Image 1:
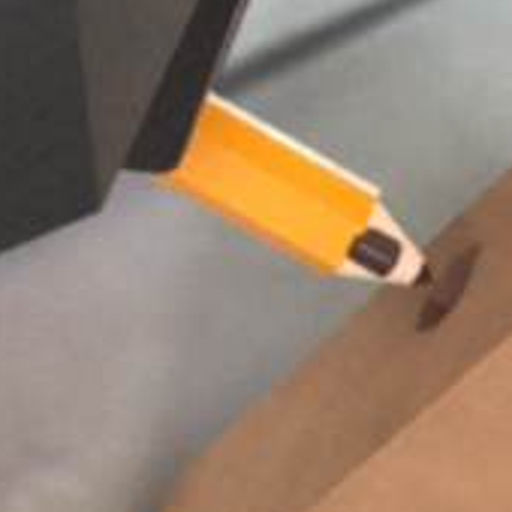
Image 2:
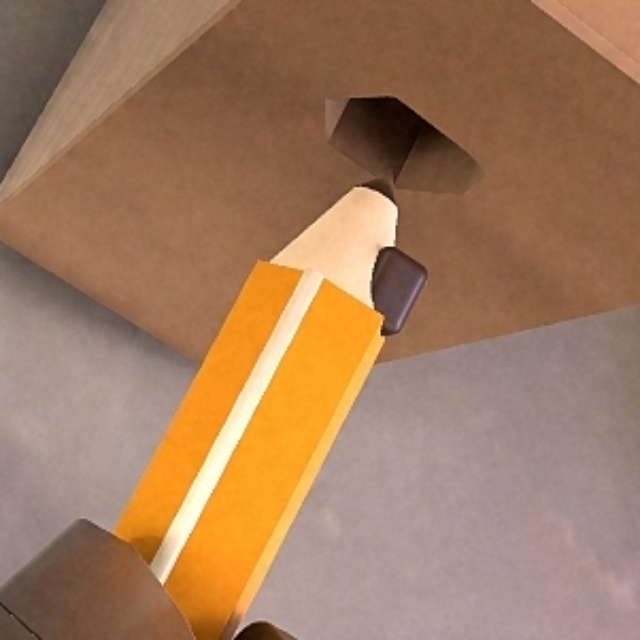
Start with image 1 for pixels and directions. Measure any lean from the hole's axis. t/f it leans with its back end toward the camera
false

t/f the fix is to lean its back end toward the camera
true

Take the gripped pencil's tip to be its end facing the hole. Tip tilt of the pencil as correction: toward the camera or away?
As correction, the tip should be tilted 3° away from the camera.

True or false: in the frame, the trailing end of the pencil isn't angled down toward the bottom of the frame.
False

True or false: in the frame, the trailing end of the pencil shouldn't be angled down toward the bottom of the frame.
True
